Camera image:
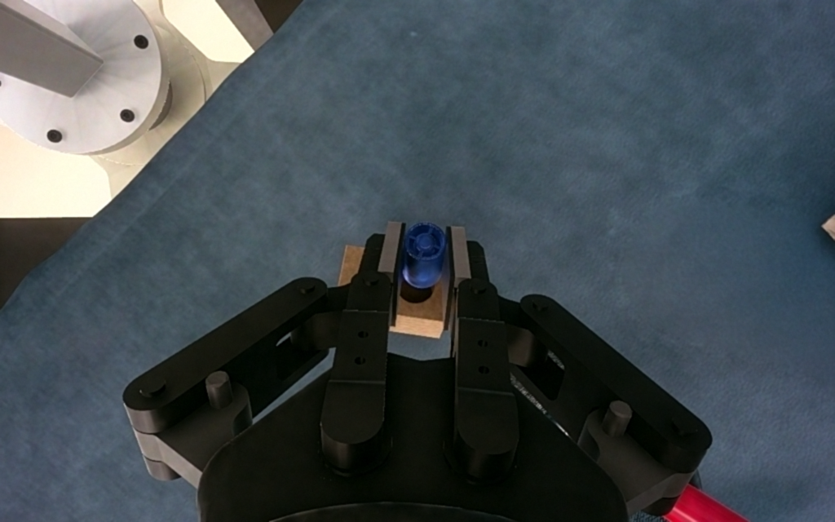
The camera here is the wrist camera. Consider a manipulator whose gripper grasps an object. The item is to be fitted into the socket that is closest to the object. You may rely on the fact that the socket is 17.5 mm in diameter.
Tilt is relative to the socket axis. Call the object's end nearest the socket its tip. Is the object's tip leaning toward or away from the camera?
It's leaning toward the camera.
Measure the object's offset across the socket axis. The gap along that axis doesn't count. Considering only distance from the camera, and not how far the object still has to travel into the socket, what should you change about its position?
Move it closer to the camera
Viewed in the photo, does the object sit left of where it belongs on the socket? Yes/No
No
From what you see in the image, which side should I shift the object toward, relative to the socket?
The left
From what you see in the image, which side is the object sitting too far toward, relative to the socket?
The right
